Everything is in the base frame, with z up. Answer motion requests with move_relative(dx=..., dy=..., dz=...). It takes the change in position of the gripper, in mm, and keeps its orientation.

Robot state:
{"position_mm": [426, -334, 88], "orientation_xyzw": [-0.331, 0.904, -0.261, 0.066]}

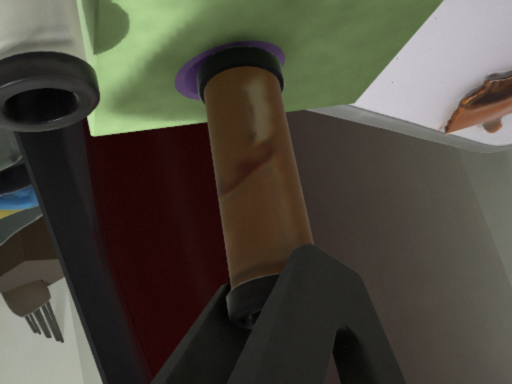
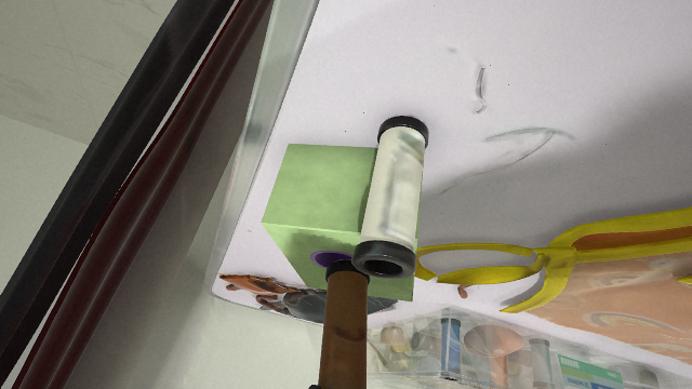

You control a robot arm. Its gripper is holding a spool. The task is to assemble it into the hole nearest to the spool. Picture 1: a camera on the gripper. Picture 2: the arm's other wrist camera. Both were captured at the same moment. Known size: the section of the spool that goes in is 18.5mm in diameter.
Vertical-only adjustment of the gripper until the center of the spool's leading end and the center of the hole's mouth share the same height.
move_relative(dx=0, dy=0, dz=-3)
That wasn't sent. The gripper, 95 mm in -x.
move_relative(dx=-95, dy=0, dz=0)
